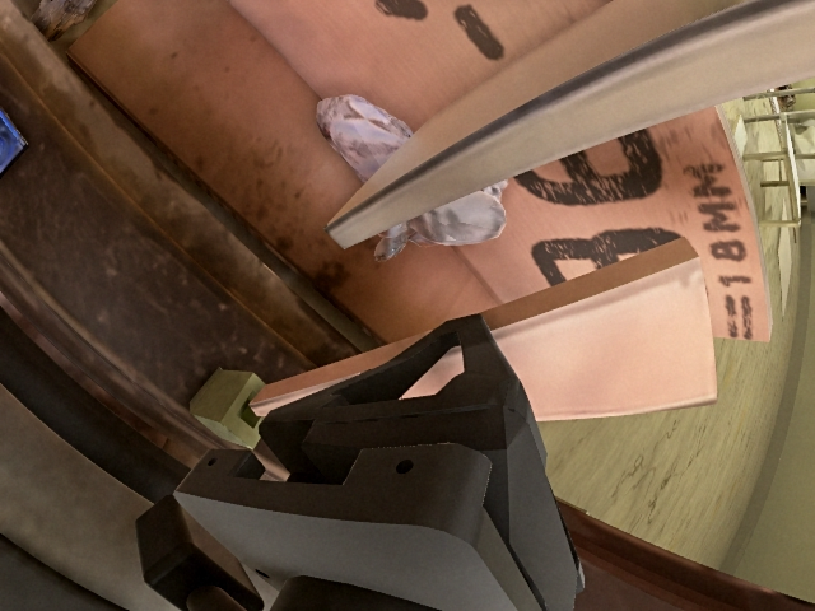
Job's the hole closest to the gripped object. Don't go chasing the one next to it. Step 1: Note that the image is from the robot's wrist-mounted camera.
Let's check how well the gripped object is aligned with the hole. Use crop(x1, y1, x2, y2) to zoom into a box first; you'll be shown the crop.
crop(210, 330, 340, 460)
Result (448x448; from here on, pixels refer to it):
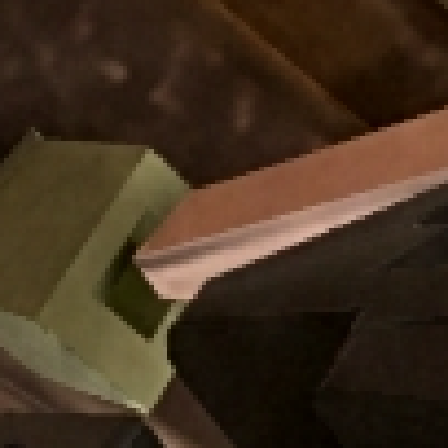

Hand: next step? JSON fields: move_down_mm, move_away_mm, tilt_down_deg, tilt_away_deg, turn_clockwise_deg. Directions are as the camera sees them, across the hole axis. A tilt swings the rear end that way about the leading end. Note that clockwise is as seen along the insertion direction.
{"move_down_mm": 5.9, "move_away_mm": -1.0, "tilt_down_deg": 9, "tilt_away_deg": -4, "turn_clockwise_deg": -14}

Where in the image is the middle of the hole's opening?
[148, 275]

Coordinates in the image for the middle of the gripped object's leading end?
[175, 244]

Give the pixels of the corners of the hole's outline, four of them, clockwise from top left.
[147, 206], [202, 257], [149, 343], [90, 293]

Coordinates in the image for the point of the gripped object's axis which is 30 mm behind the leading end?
[297, 230]

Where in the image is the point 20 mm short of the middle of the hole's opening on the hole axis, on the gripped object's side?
[214, 288]

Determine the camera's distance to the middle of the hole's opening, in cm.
24.0 cm

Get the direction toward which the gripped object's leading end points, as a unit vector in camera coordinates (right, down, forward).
[-0.85, 0.22, 0.48]

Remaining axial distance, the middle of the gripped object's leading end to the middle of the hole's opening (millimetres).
5.5 mm

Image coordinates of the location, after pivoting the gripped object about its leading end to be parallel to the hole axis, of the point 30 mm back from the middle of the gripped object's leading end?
[283, 260]

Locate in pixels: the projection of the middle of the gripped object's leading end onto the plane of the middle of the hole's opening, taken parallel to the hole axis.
[157, 241]
